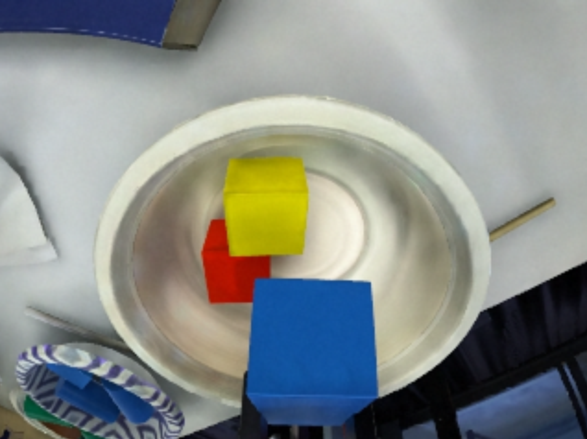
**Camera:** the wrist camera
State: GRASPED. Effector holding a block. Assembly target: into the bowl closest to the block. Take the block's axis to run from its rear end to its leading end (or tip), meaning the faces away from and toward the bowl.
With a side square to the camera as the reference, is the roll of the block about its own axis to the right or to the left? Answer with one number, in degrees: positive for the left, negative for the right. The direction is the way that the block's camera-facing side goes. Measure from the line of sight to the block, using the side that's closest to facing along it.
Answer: -2
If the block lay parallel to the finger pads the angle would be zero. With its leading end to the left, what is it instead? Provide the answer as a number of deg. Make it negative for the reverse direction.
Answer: -2
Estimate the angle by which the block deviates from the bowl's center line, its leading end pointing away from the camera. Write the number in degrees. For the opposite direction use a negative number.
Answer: -20
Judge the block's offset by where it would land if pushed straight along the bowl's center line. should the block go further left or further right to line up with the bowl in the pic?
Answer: further left
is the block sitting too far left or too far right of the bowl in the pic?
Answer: too far right
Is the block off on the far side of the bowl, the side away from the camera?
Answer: No
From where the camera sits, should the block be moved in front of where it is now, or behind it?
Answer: behind
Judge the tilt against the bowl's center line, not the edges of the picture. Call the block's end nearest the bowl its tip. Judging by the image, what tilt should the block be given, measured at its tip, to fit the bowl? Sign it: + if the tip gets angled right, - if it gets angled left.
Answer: -2°
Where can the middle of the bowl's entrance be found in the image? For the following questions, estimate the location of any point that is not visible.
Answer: (290, 314)
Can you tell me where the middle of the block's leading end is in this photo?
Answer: (308, 324)
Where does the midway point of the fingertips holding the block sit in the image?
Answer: (305, 381)
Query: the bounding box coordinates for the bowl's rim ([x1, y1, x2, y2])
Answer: [112, 125, 470, 405]
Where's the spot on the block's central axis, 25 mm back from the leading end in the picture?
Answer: (307, 399)
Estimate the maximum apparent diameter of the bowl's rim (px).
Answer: 360 px
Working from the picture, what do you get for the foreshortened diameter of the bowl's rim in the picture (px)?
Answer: 280 px
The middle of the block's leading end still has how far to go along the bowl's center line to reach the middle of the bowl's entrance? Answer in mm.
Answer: 14 mm
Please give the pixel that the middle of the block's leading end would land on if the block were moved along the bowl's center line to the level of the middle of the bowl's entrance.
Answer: (307, 296)
